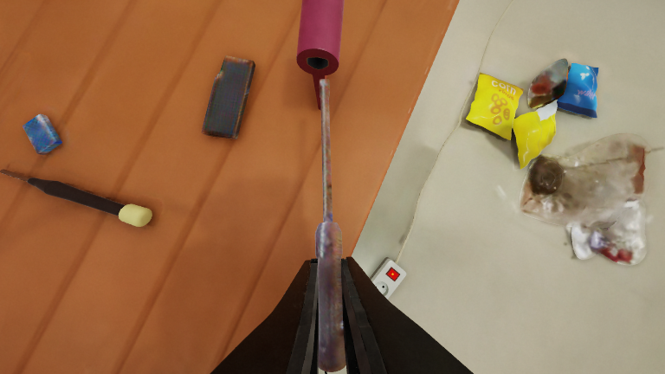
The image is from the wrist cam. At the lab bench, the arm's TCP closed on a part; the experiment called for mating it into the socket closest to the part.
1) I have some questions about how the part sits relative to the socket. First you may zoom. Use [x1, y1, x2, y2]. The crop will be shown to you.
[270, 40, 370, 140]
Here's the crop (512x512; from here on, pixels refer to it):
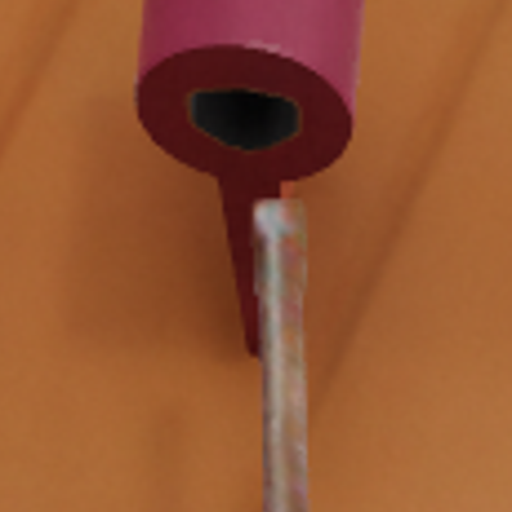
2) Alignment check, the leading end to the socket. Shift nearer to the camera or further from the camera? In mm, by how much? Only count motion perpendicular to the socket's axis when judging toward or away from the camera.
3 mm nearer
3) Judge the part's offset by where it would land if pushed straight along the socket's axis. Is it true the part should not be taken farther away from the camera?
Yes
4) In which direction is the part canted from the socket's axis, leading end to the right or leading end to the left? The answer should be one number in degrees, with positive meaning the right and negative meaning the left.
-5.5
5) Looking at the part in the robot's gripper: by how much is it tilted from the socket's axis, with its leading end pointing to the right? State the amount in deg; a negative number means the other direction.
-5.5
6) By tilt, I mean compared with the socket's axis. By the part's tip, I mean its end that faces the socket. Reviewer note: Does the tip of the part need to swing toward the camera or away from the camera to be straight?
The tip needs to swing 9.6° toward the camera.
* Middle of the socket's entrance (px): [244, 120]
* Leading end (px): [278, 205]
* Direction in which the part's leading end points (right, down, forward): [-0.03, -0.97, 0.24]
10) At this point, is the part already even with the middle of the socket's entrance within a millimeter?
No
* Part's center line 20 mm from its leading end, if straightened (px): [261, 396]
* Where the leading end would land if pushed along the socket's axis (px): [284, 142]
